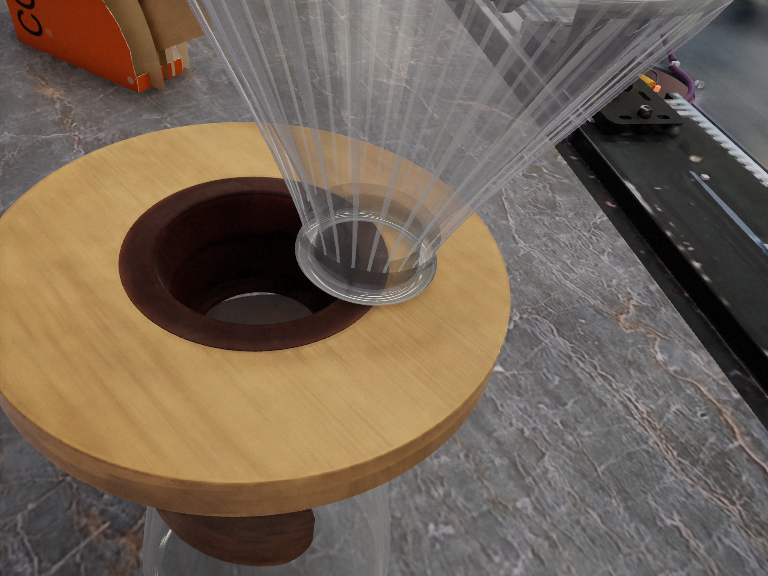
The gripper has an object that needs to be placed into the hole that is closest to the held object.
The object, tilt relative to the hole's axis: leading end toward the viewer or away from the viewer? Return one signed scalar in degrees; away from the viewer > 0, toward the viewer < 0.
1
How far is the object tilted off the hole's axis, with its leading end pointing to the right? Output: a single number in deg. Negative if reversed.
-2
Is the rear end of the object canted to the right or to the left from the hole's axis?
right
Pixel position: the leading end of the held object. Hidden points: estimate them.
(366, 256)
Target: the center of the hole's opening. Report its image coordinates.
(258, 250)
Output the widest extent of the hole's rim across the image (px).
204
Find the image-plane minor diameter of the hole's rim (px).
130
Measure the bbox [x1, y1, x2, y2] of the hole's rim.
[153, 192, 357, 323]
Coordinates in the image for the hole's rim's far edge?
(268, 193)
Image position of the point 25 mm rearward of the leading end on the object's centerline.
(383, 168)
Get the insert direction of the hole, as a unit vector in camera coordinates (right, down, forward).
[-0.12, 0.72, 0.68]
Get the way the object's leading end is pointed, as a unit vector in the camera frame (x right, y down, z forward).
[-0.16, 0.71, 0.68]
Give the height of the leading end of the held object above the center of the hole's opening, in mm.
1.3
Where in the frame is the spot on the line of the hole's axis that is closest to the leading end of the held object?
(258, 246)
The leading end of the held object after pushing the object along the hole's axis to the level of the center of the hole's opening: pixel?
(365, 260)
